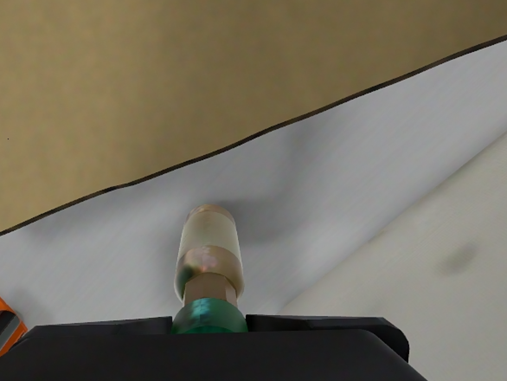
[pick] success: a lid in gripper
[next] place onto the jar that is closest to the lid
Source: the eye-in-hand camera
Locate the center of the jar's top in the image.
(209, 319)
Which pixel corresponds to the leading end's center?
(209, 331)
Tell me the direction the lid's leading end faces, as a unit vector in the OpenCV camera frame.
[-0.04, -0.29, 0.95]
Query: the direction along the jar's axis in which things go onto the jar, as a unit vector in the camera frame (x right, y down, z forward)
[-0.04, -0.45, 0.89]
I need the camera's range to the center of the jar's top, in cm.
15.4 cm
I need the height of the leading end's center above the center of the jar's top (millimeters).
11.5
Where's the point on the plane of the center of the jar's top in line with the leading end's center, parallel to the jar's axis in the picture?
(209, 313)
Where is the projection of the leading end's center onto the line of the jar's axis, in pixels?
(209, 338)
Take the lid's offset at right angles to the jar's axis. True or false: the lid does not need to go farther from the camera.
False
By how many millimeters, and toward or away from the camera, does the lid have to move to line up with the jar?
3.6 mm away from the camera.
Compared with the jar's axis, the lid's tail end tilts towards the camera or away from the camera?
Towards
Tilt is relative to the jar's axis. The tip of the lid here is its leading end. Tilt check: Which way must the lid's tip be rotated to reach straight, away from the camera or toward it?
The tip must be rotated 10° toward the camera.
